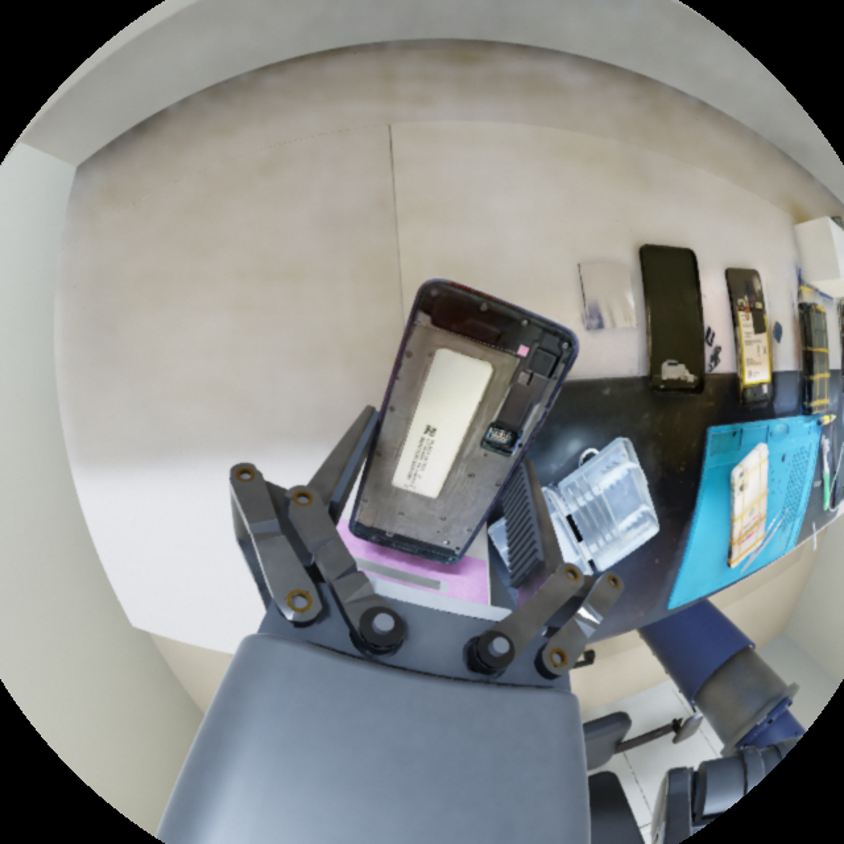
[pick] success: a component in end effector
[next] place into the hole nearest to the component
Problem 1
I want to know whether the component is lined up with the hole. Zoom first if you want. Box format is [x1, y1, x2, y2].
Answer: [200, 200, 590, 590]
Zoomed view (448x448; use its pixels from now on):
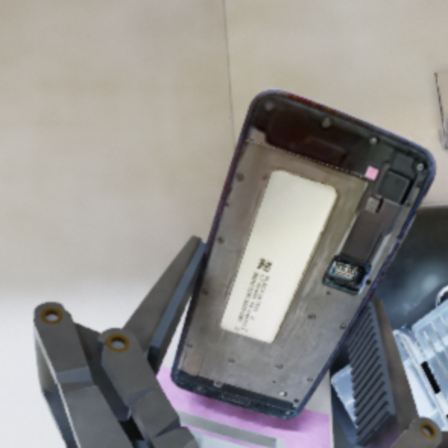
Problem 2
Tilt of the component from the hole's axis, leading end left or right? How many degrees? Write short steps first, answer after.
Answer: Leading end at (232, 400)
50 mm back along its center line: (262, 334)
If it were straight, that would be at (263, 334)
The difference has a component of 0.8 px left
At about 2.22 px/mm, that's 0.8 / 2.22 = 0.4 mm
Its tail end leans asin(0.4 / 50) = 0° that way
=> 0 degrees
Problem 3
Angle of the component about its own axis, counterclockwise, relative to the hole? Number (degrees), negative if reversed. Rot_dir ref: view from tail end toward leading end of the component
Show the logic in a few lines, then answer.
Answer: Across its leading end, its midline runs from (176, 382) to (287, 416)
Matched to the hole, that would run from (176, 383) to (287, 415)
So it's rolled about 1° clockwise
=> -1
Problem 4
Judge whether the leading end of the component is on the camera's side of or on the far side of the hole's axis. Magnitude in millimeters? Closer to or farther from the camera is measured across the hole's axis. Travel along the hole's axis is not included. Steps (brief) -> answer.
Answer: Leading end at (232, 400), hole at (217, 428)
Gap along the axis ≈ 25.4 mm
Pushed straight in, it lands at (220, 426)
Its miss has a component of 2.5 px away from the camera
Scale that way ≈ 1.36 px/mm
Offset = 2.5 / 1.36 = 1.8 mm
=> 1.8 mm to the far side
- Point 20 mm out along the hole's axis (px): (227, 408)
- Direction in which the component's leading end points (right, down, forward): [-0.31, 0.83, 0.47]
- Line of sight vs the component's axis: 41 degrees
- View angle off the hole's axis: 37 degrees
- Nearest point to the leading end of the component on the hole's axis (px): (229, 402)
